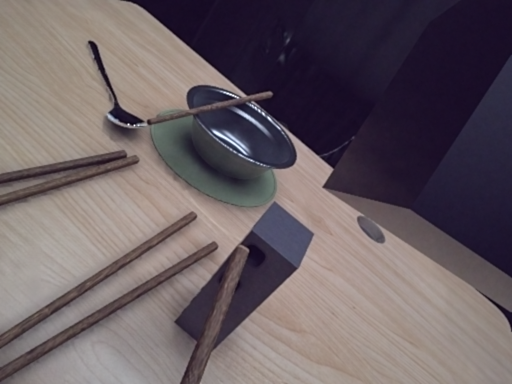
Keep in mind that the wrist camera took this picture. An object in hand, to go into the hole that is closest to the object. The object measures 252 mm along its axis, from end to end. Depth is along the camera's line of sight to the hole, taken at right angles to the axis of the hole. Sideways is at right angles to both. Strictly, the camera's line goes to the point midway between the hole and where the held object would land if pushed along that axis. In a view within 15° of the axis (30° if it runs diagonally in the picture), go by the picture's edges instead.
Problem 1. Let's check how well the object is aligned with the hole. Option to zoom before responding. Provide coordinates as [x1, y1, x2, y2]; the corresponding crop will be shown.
[190, 180, 290, 280]
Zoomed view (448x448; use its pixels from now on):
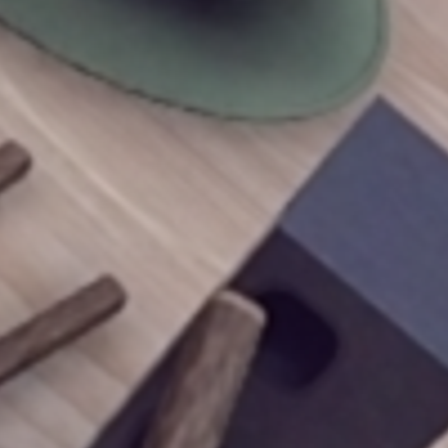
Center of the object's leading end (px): [232, 313]
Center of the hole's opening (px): [285, 339]
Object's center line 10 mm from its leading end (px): [208, 374]
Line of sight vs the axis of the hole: 39°
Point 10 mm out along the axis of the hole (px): [254, 384]
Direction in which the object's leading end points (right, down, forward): [0.24, -0.57, 0.79]
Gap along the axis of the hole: 5.8 mm
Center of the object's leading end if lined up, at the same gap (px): [267, 364]
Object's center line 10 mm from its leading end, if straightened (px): [198, 358]
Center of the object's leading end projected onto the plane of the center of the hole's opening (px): [250, 289]
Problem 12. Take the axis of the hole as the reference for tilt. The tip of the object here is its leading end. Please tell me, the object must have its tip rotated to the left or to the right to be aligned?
To the right.
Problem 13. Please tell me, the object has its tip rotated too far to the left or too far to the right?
Too far to the left.
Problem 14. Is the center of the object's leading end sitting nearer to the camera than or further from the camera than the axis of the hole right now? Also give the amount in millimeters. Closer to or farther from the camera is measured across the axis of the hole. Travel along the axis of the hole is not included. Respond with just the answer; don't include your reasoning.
3.0 mm nearer
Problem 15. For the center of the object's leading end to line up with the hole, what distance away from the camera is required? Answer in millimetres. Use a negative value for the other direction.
3.0
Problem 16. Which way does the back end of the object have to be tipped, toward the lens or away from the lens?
Toward the lens
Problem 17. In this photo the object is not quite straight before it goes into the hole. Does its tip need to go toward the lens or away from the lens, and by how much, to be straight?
Away from the lens, 8°
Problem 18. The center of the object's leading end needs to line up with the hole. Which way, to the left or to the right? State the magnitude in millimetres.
6.9 mm right
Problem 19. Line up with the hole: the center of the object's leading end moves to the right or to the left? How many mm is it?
6.9 mm right
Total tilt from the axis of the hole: 14°
